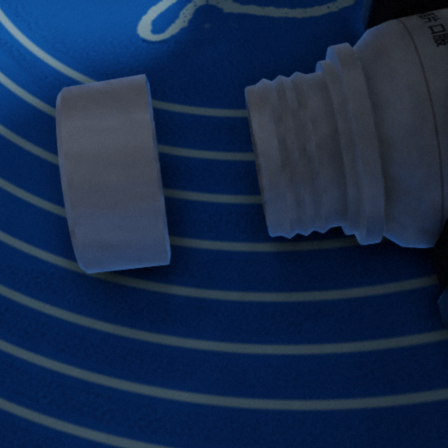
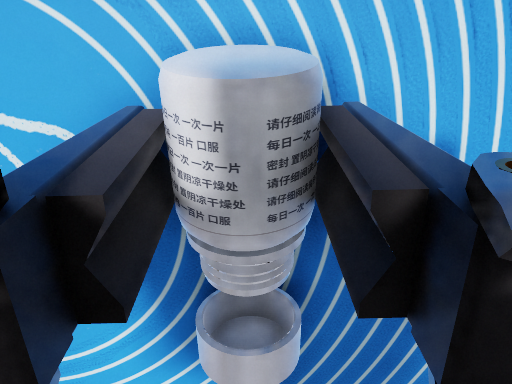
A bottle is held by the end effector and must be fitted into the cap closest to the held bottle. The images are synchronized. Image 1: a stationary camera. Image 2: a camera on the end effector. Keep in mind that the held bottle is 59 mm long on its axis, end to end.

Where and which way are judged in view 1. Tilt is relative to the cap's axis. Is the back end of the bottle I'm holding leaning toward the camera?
Yes.

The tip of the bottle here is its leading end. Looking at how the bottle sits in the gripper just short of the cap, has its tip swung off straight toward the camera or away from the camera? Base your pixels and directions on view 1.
Its tip has swung 4° away from the camera.

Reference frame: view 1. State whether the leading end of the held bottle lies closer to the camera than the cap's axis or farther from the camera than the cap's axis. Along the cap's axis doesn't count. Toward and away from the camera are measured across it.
Farther

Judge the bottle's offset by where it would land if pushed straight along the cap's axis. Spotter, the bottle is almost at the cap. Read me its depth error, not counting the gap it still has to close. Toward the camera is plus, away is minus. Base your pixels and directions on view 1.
-1.6 mm
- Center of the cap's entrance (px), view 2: (248, 313)
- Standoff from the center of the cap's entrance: 15.8 mm

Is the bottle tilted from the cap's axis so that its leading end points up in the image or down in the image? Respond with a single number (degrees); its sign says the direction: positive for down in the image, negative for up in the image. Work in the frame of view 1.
3

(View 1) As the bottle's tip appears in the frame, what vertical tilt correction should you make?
Tip tilted up
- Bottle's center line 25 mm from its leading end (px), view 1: (419, 132)
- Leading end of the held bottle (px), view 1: (256, 162)
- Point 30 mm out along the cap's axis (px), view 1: (348, 143)
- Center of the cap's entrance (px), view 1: (159, 169)
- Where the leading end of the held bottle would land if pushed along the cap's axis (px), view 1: (160, 175)
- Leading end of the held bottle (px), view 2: (247, 266)
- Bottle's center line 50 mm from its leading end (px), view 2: (241, 95)
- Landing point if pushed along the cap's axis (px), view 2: (248, 309)
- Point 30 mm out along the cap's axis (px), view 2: (245, 226)
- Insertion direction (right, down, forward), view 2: [0.01, 0.91, 0.41]
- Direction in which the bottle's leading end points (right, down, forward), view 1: [-0.95, 0.16, 0.26]

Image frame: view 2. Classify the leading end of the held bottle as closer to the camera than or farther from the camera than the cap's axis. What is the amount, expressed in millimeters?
Farther, 1.9 mm

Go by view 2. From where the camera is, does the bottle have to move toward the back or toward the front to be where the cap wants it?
front

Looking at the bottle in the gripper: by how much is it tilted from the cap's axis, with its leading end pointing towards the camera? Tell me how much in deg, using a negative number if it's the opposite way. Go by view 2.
-5

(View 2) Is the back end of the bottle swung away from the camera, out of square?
No
